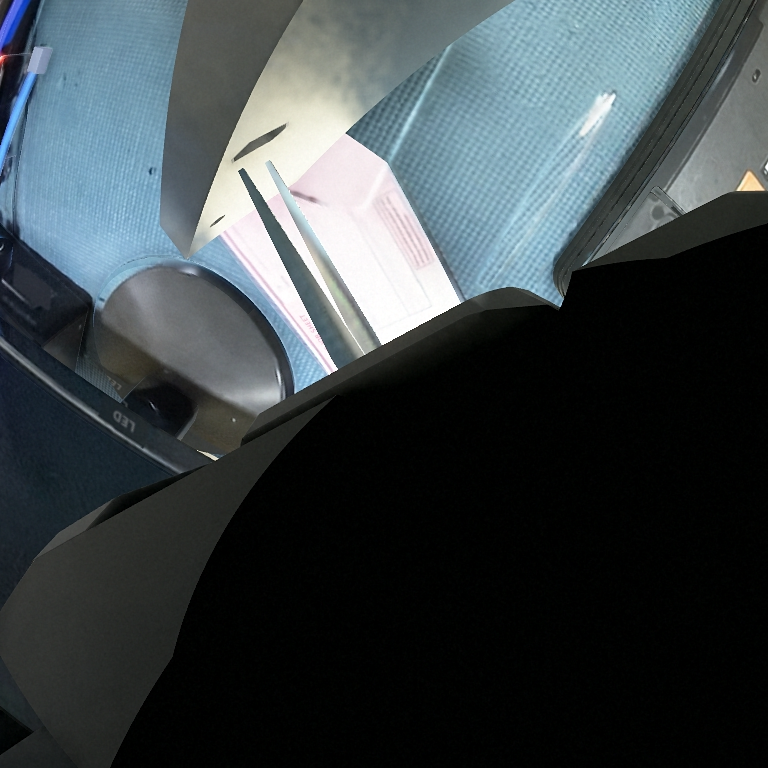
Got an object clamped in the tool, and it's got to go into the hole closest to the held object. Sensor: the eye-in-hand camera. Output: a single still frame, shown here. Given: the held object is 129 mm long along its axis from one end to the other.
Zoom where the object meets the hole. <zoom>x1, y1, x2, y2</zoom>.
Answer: <zoom>130, 100, 340, 310</zoom>
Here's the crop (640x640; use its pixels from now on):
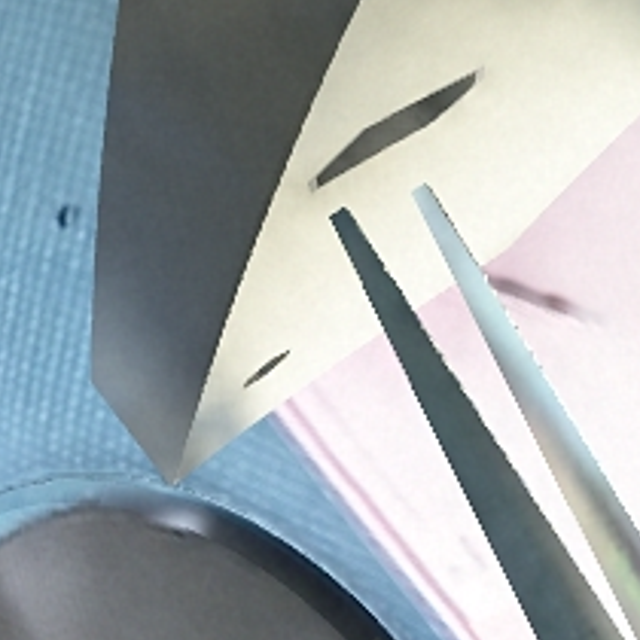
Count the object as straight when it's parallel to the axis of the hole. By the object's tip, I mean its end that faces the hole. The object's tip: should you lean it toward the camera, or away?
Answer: toward
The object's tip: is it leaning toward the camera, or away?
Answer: away
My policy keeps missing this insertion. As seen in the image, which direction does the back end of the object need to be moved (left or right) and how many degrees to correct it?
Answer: Right, 6 degrees
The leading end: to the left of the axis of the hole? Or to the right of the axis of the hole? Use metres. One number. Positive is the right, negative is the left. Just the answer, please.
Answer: -0.0046
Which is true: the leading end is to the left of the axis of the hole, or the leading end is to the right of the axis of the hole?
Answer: left
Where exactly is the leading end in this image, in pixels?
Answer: (378, 198)
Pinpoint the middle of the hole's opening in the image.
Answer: (397, 127)
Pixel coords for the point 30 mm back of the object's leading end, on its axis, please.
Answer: (552, 500)
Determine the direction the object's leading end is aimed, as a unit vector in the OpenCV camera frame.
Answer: [-0.49, -0.85, -0.17]
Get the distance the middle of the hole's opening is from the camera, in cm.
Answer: 10.5 cm
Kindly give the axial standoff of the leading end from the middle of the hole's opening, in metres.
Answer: 0.0042 m
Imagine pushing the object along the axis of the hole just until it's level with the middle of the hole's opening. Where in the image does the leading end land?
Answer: (350, 161)
